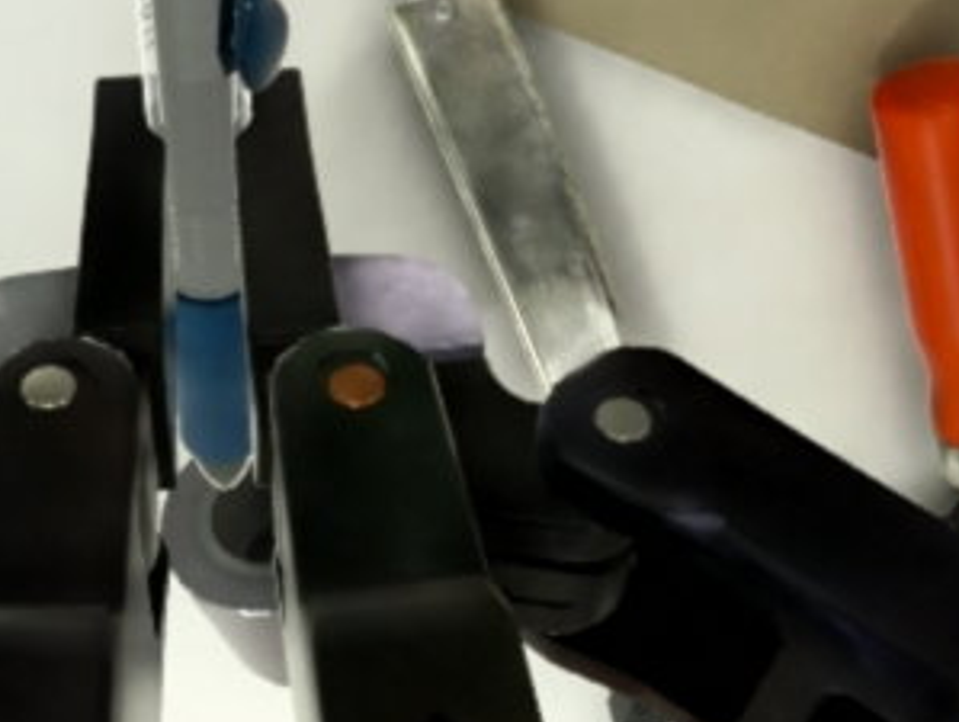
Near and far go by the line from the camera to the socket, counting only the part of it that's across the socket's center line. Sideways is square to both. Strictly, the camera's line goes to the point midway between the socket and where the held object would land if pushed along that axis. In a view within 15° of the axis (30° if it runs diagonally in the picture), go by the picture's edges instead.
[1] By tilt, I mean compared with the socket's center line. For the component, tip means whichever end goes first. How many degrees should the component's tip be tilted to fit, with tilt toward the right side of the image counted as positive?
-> 11°

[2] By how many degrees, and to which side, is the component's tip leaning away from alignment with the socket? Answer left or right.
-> 11 degrees, left

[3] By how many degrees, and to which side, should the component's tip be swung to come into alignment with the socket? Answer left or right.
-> 11 degrees, right

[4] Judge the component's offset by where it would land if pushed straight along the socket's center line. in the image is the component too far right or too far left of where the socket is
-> too far left

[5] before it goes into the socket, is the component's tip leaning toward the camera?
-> no

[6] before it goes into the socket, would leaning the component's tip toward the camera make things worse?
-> no

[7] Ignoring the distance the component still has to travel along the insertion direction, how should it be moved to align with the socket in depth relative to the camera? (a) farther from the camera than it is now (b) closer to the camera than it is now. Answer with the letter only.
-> b
